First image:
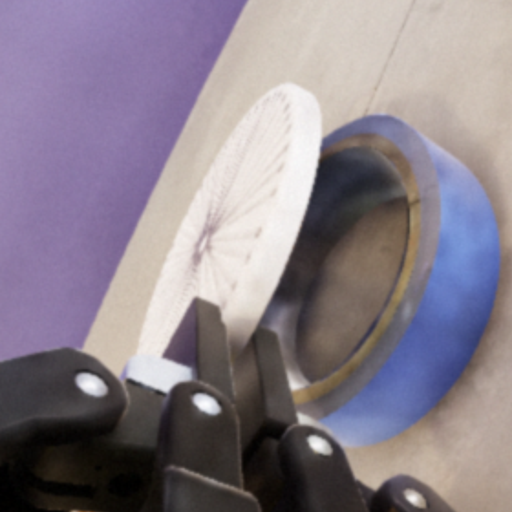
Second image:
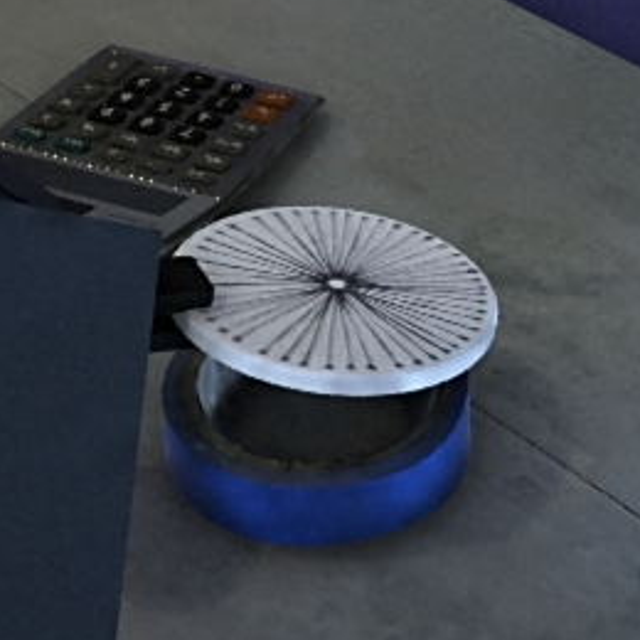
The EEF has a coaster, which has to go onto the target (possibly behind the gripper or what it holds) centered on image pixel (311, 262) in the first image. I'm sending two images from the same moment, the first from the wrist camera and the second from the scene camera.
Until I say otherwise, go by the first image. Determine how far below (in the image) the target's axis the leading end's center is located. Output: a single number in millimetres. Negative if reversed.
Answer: 8.5
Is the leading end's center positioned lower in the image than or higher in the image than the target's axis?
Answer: Lower
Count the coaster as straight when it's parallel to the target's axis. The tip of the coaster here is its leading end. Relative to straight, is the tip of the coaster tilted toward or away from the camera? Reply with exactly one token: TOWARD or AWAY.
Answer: TOWARD
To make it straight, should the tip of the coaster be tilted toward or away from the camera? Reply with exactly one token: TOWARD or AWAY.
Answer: AWAY
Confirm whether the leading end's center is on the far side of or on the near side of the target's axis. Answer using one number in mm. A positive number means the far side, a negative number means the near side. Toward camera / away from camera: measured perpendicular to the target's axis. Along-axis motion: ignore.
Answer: 13.1
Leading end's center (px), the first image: (227, 255)
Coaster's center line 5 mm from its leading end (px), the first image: (211, 248)
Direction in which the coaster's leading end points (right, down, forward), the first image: [0.88, 0.40, 0.28]
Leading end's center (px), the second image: (334, 304)
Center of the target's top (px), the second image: (319, 380)
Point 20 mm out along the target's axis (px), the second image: (319, 331)
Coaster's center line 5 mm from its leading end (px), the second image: (336, 290)
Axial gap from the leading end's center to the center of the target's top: 18.6 mm
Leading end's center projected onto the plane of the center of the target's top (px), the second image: (333, 348)
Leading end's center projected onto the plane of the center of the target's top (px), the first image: (277, 278)
